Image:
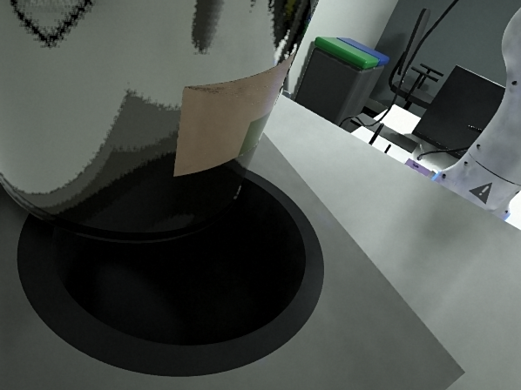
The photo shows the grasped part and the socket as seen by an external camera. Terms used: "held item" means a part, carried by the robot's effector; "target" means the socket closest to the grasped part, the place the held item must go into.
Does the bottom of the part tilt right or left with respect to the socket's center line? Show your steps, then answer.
Bottom at (137, 156)
30 mm back along its center line: (145, 73)
If it were straight, that would be at (141, 68)
The difference has a component of 5.7 px right
At about 3.97 px/mm, that's 5.7 / 3.97 = 1.4 mm
Its tail end leans asin(1.4 / 30) = 3° that way, so its bottom points left
Answer: left

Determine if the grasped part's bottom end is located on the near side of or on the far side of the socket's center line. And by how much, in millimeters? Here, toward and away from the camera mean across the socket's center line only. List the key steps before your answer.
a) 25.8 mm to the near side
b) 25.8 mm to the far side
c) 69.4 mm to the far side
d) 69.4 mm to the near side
Bottom at (137, 156), socket at (197, 228)
Gap along the axis ≈ 6.6 mm
Pushed straight in, it lands at (137, 171)
Its miss has a component of 49.7 px to the far side
Scale that way ≈ 1.93 px/mm
Offset = 49.7 / 1.93 = 25.8 mm
Answer: b

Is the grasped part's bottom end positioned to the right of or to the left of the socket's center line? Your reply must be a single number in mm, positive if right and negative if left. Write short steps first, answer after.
Bottom at (137, 156), socket at (197, 228)
Gap along the axis ≈ 6.6 mm
Pushed straight in, it lands at (137, 171)
Its miss has a component of 66.1 px left
Scale that way ≈ 3.14 px/mm
Offset = 66.1 / 3.14 = 21.1 mm
Answer: -21.1

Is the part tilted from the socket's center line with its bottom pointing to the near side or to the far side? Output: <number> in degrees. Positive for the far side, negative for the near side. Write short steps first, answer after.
If it were straight, the part would be seen about 56° from end-on
It's seen about 50° from end-on
Its tail end leans 56 - 50 = 6° to the near side, so its bottom points to the far side
Answer: +6
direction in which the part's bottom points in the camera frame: [-0.38, 0.66, 0.65]
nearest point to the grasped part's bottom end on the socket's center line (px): (200, 214)
